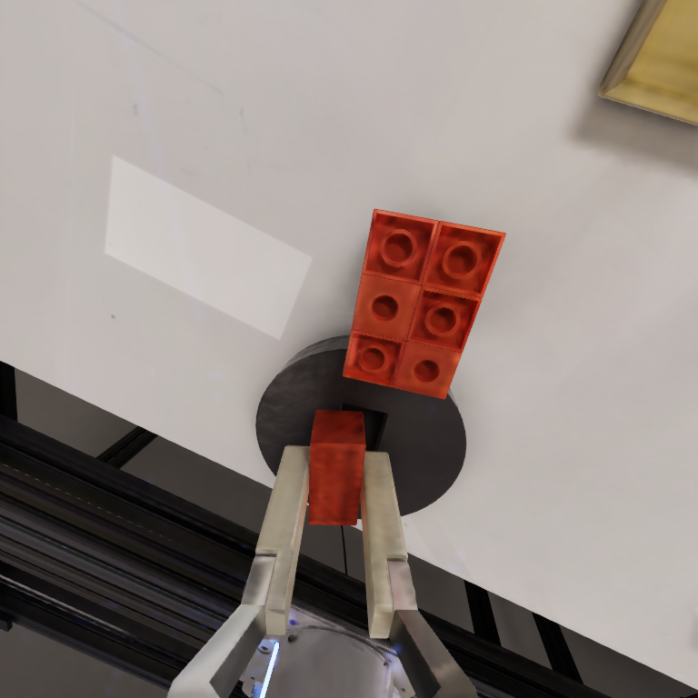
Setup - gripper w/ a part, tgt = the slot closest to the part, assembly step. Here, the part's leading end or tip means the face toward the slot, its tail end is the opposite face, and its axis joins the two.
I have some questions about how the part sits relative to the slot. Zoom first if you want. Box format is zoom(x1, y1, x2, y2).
zoom(270, 340, 440, 510)
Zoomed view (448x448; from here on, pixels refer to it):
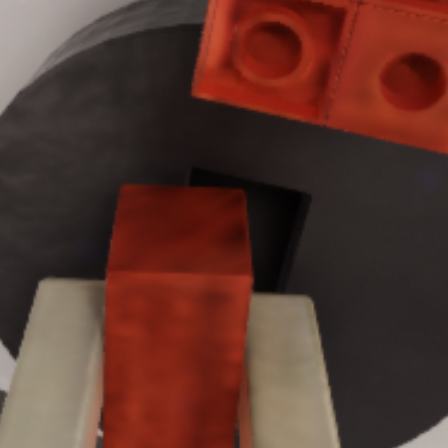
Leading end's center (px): (176, 289)
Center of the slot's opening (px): (225, 281)
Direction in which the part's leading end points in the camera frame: [-0.01, -0.38, 0.92]
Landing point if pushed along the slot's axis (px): (180, 273)
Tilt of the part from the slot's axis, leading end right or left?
Left
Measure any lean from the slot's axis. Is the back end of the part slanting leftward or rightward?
It slants rightward.
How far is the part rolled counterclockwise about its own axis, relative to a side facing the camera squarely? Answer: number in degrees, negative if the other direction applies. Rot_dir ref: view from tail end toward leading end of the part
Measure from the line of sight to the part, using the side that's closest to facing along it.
-1.1
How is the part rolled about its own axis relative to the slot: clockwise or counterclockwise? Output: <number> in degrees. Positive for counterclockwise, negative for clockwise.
6.3
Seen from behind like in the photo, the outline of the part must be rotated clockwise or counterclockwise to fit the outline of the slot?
clockwise
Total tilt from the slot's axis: 8.9 degrees
